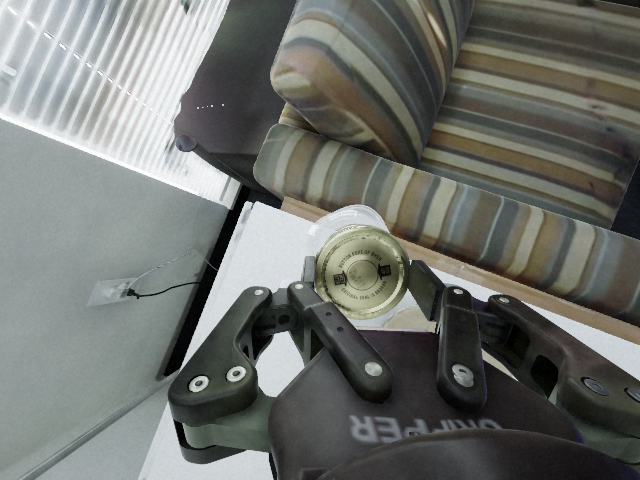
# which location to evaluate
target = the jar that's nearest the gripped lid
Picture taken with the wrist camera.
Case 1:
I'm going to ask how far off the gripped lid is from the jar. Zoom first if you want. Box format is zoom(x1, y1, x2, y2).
zoom(240, 150, 450, 360)
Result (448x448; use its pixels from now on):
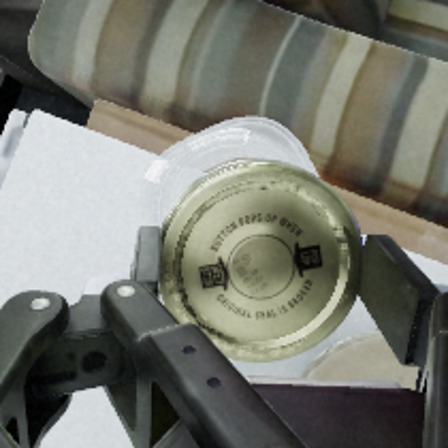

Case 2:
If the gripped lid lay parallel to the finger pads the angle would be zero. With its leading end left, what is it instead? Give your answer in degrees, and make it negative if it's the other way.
0.6
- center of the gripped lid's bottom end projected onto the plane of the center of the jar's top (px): (255, 255)

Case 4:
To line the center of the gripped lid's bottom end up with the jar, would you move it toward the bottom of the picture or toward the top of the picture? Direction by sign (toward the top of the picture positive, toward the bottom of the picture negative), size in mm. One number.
17.1

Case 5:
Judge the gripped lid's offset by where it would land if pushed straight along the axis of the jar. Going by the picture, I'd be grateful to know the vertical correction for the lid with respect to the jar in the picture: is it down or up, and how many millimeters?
Up, 17.1 mm

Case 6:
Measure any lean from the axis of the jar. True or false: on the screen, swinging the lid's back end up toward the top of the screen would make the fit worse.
False

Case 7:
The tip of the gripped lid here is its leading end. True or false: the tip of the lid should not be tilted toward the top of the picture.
True
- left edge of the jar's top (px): (153, 209)

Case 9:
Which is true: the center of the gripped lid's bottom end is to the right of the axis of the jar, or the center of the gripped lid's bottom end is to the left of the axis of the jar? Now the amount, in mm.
right, 9.0 mm

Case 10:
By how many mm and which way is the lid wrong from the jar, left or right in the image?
9.0 mm right
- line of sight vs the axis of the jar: 3.2 degrees
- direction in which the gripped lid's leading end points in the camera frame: [-0.01, -0.18, 0.98]
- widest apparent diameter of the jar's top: 157 px
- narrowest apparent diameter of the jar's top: 154 px

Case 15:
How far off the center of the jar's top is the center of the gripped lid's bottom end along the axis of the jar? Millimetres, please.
Hard to tell when looking along the axis: probably 7 to 27 mm. A look from the side would help.
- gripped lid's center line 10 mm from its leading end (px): (261, 267)
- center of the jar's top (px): (230, 208)
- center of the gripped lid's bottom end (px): (255, 258)
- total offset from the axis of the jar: 19.3 mm
